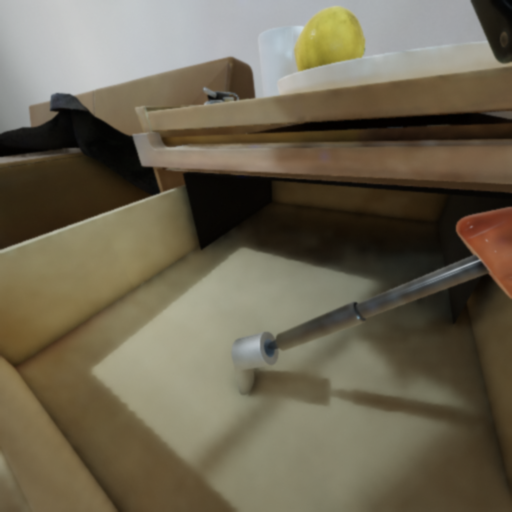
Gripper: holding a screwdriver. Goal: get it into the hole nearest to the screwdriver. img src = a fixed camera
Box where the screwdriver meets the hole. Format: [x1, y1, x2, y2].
[230, 290, 330, 390]
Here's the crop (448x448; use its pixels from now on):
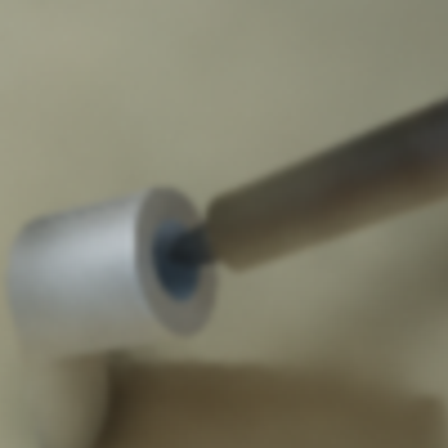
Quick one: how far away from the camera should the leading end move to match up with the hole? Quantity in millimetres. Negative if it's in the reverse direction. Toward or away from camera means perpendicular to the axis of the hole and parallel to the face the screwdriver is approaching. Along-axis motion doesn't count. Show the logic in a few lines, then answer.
Leading end at (170, 257), hole at (176, 259)
Gap along the axis ≈ 0.2 mm
Pushed straight in, it lands at (169, 257)
Its miss has a component of 7.2 px nearer to the camera
Scale that way ≈ 4.45 px/mm
Offset = 7.2 / 4.45 = 1.6 mm
So: 1.6
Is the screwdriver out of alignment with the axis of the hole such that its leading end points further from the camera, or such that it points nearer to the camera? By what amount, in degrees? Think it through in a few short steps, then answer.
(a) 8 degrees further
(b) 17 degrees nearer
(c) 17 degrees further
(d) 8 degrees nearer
If it were straight, the screwdriver would be seen about 54° from end-on
It's seen about 46° from end-on
Its rear end leans 54 - 46 = 8° nearer to the camera, so its leading end points further from the camera
So: a
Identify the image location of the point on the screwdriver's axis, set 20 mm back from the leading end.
(283, 212)
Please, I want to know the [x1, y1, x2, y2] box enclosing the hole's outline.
[152, 218, 199, 301]
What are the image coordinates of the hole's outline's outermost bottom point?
(185, 301)
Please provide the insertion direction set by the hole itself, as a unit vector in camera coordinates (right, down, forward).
[-0.77, 0.38, 0.52]
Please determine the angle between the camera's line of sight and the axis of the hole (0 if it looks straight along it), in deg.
55 degrees
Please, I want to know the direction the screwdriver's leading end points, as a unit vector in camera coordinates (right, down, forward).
[-0.64, 0.50, 0.58]
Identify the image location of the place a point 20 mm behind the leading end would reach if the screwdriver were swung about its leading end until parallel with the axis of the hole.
(302, 229)
